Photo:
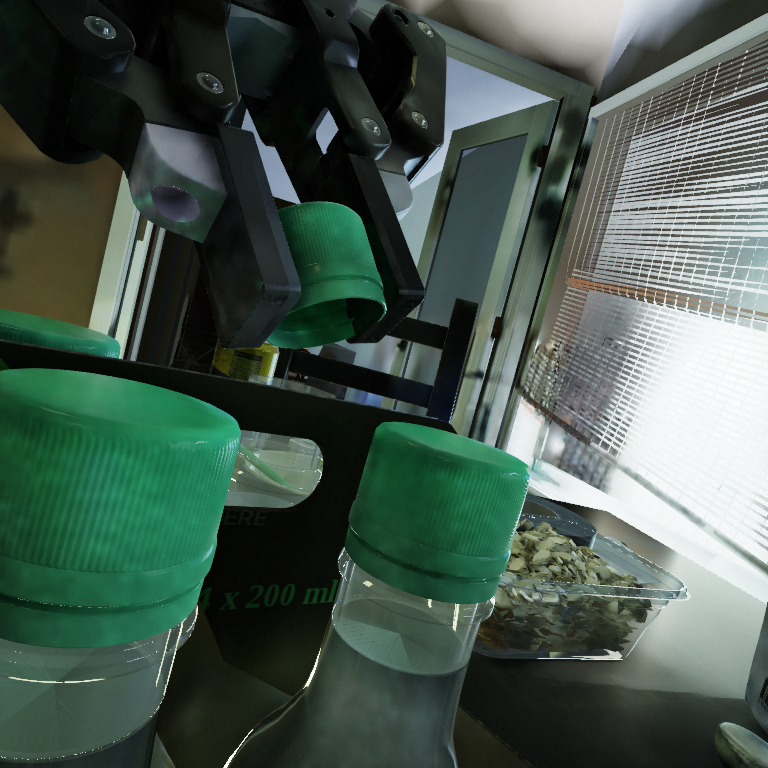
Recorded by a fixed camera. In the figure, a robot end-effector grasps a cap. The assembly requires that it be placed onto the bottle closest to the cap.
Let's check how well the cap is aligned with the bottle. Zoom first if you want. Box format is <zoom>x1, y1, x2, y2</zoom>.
<zoom>120, 160, 410, 450</zoom>
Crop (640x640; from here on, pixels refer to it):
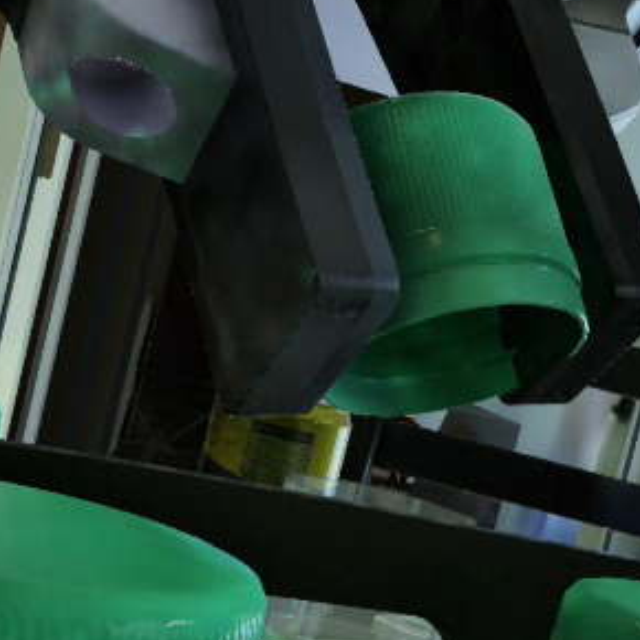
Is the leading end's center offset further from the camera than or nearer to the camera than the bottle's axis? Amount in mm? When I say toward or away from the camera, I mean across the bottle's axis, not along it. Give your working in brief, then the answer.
Leading end at [455, 363], bottle at [383, 500]
Gap along the axis ≈ 15.5 mm
Pushed straight on, it lands at [412, 526]
Its miss has a component of 18.5 px nearer to the camera
Scale that way ≈ 1.31 px/mm
Offset = 18.5 / 1.31 = 14.1 mm
So: 14.1 mm nearer
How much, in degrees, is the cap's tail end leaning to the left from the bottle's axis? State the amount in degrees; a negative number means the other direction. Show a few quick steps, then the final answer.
Leading end at [455, 363]
20 mm back along its center line: [405, 170]
If it were straight, that would be at [512, 148]
The difference has a component of 99.8 px to the left
At about 10.97 px/mm, that's 99.8 / 10.97 = 9.1 mm
Its tail end leans asin(9.1 / 20) = 27° that way, so its leading end points to the right
So: 27
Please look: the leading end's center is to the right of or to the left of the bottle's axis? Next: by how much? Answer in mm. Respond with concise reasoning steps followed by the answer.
Leading end at [455, 363], bottle at [383, 500]
Gap along the axis ≈ 15.5 mm
Pushed straight on, it lands at [412, 526]
Its miss has a component of 34.0 px to the right
Scale that way ≈ 10.38 px/mm
Offset = 34.0 / 10.38 = 3.3 mm
So: 3.3 mm right
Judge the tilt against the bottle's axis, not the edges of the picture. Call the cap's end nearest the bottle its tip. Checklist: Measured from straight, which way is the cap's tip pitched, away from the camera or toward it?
The tip is pitched 24° toward the camera.
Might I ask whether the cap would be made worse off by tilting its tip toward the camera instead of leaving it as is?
Yes
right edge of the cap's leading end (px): [586, 340]
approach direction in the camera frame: [-0.26, 0.96, 0.08]
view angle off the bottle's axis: 83 deg
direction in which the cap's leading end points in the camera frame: [0.26, 0.94, -0.23]
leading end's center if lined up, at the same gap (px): [422, 353]
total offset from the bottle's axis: 14.5 mm
